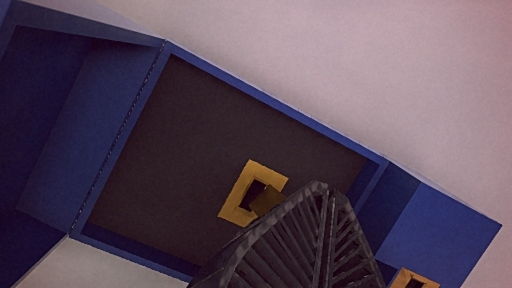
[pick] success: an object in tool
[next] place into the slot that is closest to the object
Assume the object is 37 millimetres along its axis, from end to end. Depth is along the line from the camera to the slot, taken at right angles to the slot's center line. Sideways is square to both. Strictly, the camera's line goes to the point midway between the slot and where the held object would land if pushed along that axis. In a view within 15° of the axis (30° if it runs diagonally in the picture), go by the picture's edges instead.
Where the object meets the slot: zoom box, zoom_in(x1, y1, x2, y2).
zoom_in(210, 150, 310, 250)
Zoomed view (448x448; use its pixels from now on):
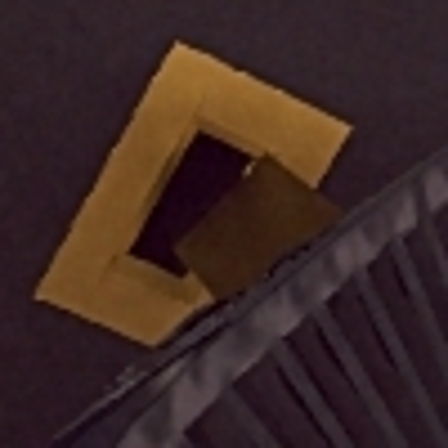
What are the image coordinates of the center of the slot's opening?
(193, 211)
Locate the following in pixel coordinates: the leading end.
(237, 218)
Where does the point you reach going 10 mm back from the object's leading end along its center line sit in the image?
(270, 249)
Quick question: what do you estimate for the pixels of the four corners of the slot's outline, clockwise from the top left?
(196, 121), (272, 158), (190, 299), (114, 264)
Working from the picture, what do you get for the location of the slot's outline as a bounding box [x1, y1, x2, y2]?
[114, 121, 272, 299]
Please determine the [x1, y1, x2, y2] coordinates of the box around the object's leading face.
[171, 152, 301, 283]
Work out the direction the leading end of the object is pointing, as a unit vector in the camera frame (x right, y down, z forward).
[-0.25, -0.13, 0.96]
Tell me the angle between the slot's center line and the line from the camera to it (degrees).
24 degrees
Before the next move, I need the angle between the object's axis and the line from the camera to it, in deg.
21 degrees
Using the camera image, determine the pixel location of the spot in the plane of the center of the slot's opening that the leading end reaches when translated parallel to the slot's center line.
(226, 196)
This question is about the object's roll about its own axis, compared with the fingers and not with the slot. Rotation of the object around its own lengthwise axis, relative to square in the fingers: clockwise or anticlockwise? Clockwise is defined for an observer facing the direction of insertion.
clockwise
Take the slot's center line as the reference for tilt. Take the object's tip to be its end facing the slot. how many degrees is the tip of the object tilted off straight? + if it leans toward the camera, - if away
-5°
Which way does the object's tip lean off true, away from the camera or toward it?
Away
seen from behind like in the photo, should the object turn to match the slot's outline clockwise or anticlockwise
anticlockwise
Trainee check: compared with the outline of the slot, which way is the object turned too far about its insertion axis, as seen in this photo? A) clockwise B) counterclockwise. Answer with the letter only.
A
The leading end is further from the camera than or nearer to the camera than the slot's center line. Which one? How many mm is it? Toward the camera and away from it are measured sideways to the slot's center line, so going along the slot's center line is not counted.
0 mm
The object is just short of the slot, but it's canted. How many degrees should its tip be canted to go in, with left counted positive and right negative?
-7°
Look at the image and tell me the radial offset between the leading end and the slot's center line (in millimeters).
3 mm
